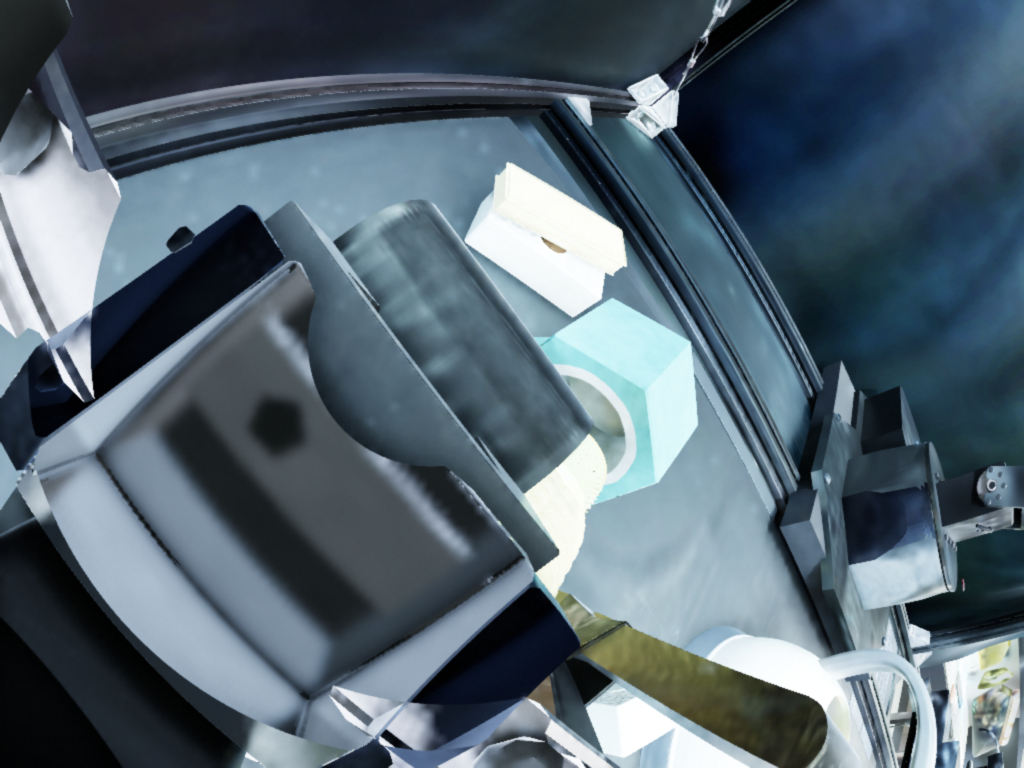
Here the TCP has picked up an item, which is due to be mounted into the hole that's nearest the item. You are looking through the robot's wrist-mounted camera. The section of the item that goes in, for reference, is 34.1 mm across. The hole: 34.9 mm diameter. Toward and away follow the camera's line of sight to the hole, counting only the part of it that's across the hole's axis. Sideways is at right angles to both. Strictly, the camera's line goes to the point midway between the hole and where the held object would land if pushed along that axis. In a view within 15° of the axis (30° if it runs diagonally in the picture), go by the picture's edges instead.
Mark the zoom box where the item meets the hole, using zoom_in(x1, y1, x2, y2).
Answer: zoom_in(480, 290, 790, 600)
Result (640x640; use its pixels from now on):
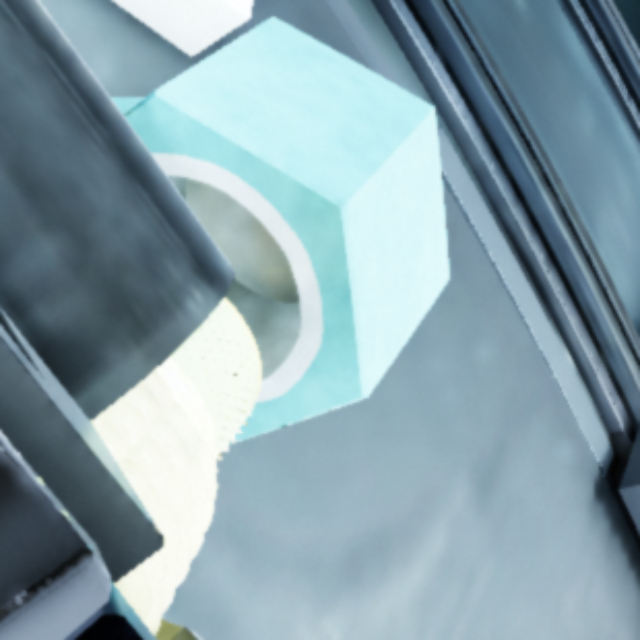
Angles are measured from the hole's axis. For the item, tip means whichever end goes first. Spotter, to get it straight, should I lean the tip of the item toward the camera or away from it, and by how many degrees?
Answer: Toward the camera, 4°
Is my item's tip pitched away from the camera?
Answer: Yes.
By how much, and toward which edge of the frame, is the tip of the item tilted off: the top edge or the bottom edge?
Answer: 3° toward the top edge
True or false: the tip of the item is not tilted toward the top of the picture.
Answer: False
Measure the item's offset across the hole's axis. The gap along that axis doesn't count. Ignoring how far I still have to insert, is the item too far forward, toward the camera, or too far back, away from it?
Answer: It's too far forward.
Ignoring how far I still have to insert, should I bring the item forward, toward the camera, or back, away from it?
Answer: I should bring it back.
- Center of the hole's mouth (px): [193, 285]
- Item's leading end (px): [170, 348]
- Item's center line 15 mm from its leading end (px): [106, 419]
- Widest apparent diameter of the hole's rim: 237 px
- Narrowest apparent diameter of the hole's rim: 171 px
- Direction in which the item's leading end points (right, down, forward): [0.54, -0.42, 0.73]
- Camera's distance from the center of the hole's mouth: 14.8 cm
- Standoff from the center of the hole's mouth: 21.7 mm
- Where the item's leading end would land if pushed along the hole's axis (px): [256, 264]
